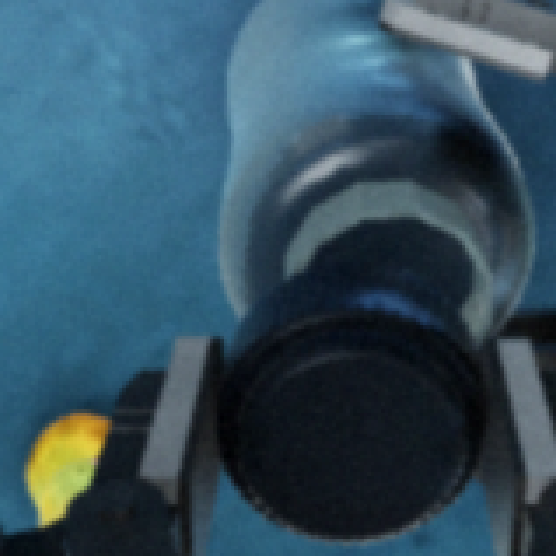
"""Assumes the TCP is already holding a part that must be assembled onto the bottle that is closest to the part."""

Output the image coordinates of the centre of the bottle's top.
x=389, y=305
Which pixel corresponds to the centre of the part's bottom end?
x=352, y=375
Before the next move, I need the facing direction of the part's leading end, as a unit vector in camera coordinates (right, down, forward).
[-0.05, -0.29, 0.96]
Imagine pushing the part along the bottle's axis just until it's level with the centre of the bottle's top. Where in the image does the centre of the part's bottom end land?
x=349, y=343
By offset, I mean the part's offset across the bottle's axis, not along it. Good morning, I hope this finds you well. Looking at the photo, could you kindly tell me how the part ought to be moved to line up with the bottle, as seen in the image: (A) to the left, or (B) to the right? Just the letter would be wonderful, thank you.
B
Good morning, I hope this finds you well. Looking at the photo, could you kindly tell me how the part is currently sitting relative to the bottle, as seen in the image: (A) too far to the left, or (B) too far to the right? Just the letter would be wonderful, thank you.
A
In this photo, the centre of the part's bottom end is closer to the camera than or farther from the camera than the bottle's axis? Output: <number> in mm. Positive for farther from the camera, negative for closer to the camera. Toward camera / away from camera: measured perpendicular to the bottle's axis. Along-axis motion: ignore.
6.0
